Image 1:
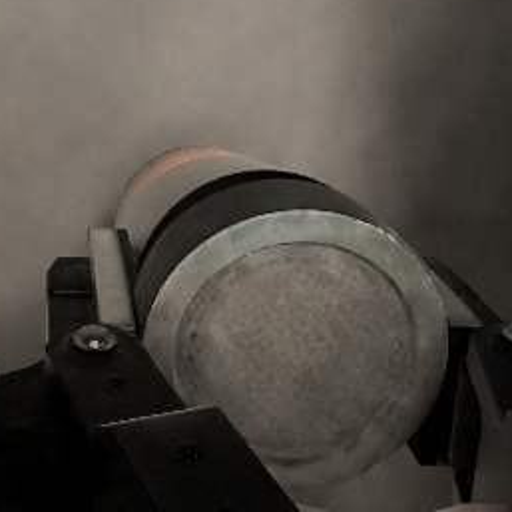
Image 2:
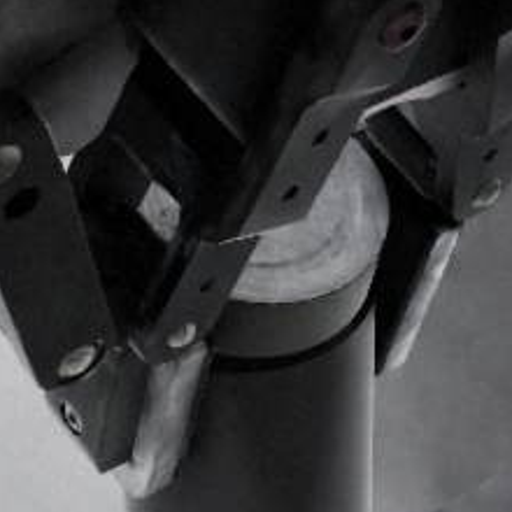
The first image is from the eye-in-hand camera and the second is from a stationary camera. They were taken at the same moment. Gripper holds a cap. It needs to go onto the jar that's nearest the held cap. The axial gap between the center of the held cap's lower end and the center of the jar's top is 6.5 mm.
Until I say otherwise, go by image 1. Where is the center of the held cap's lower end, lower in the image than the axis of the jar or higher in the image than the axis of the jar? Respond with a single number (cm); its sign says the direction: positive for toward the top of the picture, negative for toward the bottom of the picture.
+0.01
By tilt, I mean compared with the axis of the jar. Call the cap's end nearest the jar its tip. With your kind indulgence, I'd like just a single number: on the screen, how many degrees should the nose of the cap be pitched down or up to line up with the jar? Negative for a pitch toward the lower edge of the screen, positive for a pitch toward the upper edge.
-14°
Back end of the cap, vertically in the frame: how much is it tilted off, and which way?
14°, down
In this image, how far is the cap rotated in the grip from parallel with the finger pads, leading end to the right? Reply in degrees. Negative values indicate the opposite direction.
0
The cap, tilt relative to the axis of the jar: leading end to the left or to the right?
Left
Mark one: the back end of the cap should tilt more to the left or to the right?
left
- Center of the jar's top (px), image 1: (266,304)
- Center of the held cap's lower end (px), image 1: (271,313)
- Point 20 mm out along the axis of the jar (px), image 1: (294,335)
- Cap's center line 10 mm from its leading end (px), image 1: (290,347)
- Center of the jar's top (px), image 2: (239,282)
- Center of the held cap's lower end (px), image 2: (235,248)
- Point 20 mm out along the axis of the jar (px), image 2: (235,173)
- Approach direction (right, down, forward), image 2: [0.04, 0.76, 0.65]
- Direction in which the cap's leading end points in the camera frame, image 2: [-0.16, 0.63, 0.76]
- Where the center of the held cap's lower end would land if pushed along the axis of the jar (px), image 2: (236,283)
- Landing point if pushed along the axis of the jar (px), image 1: (263,303)
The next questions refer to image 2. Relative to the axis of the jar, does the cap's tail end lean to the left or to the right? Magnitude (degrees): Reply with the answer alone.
11° right
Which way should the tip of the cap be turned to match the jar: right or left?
Right
